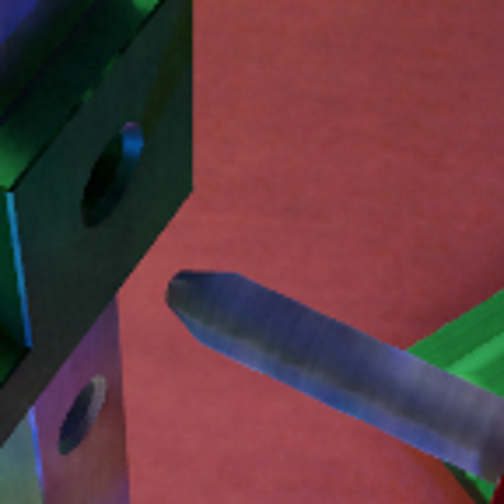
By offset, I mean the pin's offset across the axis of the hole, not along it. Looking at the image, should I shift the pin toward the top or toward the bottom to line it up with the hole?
Shift it toward the top of the image.

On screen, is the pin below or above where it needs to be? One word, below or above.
below

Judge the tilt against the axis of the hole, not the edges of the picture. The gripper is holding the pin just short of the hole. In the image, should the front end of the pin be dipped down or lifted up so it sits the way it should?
up

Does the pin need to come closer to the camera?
Yes.

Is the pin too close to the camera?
No.

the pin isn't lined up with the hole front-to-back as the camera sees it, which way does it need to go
forward, toward the camera
